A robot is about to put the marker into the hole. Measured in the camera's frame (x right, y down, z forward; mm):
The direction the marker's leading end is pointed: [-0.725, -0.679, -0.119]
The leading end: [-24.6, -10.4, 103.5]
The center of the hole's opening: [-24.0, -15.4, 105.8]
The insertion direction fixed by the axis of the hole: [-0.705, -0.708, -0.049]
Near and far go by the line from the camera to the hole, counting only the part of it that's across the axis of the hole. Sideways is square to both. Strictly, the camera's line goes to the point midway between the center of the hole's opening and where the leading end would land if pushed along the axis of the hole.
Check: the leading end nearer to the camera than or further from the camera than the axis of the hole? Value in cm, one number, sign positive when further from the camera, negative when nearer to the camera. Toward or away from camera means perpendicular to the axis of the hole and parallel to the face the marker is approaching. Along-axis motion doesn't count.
-0.22
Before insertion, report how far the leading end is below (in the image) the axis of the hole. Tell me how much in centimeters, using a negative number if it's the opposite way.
0.41
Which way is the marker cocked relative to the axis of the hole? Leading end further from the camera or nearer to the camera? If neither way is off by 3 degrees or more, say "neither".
nearer
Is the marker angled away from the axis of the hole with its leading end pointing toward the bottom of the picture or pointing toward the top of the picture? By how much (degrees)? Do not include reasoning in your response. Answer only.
down, 2 degrees
